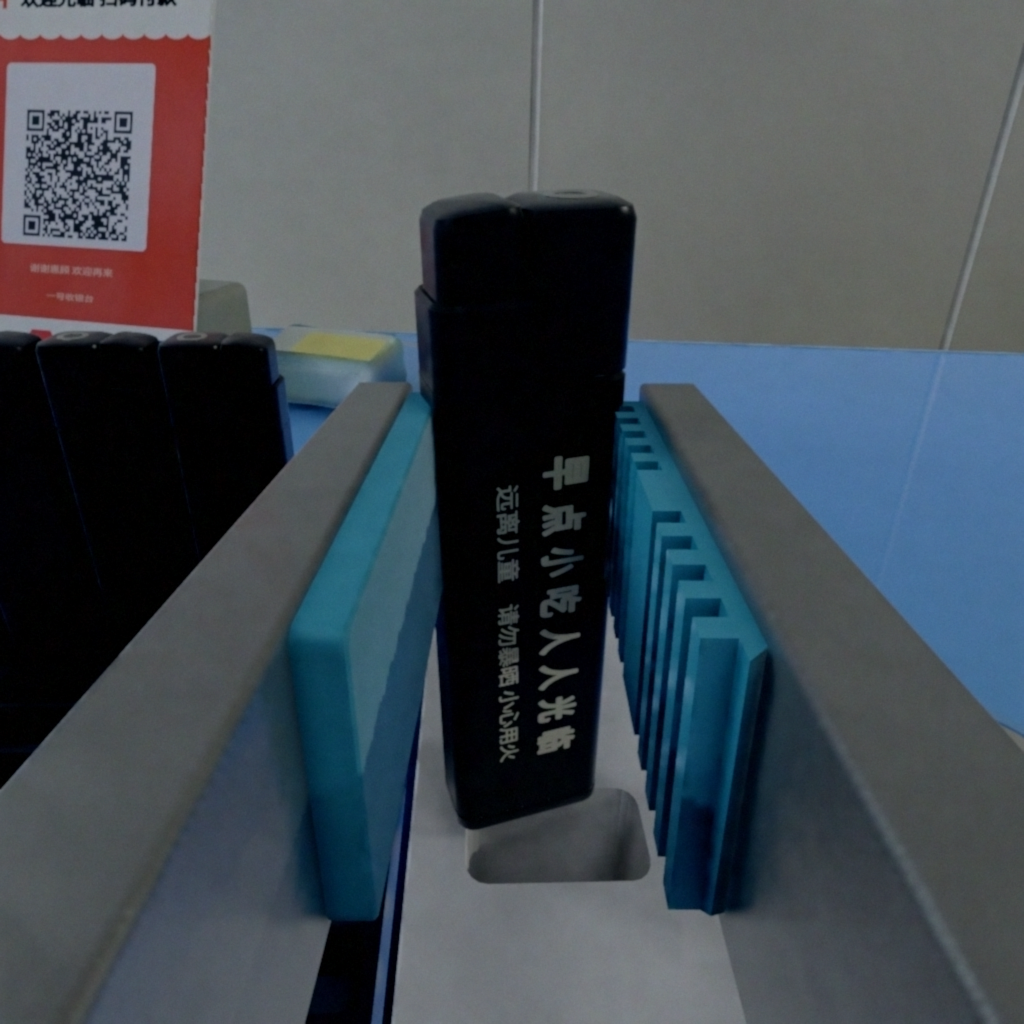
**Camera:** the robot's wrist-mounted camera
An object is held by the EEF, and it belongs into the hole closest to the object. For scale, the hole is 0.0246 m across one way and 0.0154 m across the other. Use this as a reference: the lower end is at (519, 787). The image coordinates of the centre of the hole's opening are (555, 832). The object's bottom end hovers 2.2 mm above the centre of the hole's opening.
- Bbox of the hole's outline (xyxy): [464, 787, 655, 884]
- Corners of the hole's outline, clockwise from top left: (466, 790), (634, 787), (655, 880), (464, 884)
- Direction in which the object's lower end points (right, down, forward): [0.00, 0.87, 0.50]
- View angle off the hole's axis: 40 degrees
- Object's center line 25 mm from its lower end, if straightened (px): (524, 646)
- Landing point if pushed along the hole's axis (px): (519, 799)

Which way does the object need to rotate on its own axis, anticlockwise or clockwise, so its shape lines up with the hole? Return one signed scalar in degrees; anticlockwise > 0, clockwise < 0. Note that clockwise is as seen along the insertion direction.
-16

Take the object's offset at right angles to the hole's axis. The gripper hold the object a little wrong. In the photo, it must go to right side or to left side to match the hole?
Right side

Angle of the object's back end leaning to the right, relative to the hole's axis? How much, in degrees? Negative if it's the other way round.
-1

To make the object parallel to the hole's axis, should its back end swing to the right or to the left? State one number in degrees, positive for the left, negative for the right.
-1

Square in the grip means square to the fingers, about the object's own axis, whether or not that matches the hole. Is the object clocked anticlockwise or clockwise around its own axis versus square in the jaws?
Anticlockwise

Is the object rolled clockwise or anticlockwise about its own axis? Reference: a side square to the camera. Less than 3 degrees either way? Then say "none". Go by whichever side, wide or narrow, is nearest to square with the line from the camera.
Anticlockwise

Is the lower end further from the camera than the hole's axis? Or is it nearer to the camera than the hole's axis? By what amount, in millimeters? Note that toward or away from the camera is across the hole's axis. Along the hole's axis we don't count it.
5 mm further

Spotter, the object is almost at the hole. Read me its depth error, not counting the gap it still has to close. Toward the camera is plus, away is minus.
-5 mm

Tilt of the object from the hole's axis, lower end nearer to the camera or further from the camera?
Further

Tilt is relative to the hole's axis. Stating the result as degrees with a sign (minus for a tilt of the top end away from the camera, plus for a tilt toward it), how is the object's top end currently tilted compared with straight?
+2°
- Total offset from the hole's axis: 8 mm
